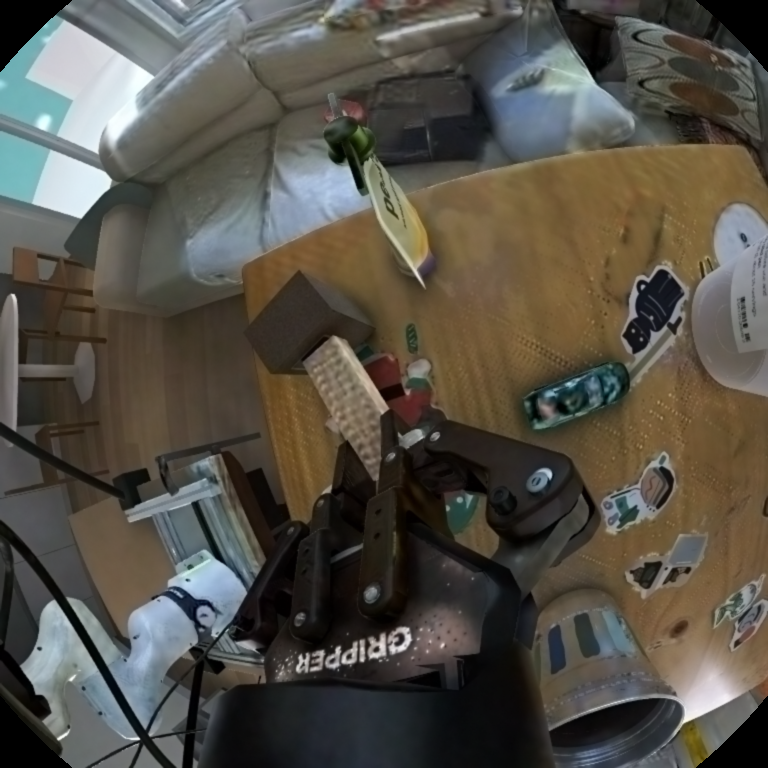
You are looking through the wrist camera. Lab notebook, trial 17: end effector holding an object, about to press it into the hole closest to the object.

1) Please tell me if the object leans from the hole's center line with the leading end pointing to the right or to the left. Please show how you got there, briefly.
Leading end at [324, 350]
50 mm back along its center line: [369, 427]
If it were straight, that would be at [379, 421]
The difference has a component of 11.0 px to the left
At about 1.93 px/mm, that's 11.0 / 1.93 = 5.7 mm
Its back end leans asin(5.7 / 50) = 7° that way, so its leading end points to the right
Answer: right

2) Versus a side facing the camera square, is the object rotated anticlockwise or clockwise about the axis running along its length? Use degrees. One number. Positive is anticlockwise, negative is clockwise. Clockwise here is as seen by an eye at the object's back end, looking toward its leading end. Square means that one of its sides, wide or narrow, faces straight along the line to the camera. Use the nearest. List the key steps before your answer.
Across its leading end, its midline runs from [309, 364] to [340, 337]
Square to the camera, that would run from [305, 362] to [343, 339]
So it's rolled about 23° anticlockwise
Answer: +23

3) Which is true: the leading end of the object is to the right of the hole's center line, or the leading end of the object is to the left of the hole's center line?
right

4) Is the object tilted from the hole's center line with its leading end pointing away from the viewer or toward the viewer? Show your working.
If it were straight, the object would be seen about 69° from end-on
It's seen about 64° from end-on
Its back end leans 69 - 64 = 5° toward the viewer, so its leading end points away from the viewer
Answer: away

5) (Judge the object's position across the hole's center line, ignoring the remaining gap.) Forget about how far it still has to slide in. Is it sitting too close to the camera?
Yes

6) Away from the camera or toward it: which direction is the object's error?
Toward the camera.

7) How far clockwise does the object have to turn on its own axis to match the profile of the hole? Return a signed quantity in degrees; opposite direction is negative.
+2
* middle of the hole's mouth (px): [314, 353]
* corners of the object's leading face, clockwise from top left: [301, 362], [333, 334], [346, 339], [316, 365]
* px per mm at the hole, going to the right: 1.7
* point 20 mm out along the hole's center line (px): [334, 378]
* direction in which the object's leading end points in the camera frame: [-0.52, -0.81, 0.27]
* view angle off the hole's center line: 68 degrees

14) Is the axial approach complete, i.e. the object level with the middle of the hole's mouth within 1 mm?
no
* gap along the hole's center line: 7.1 mm
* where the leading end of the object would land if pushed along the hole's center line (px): [316, 341]
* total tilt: 8 degrees
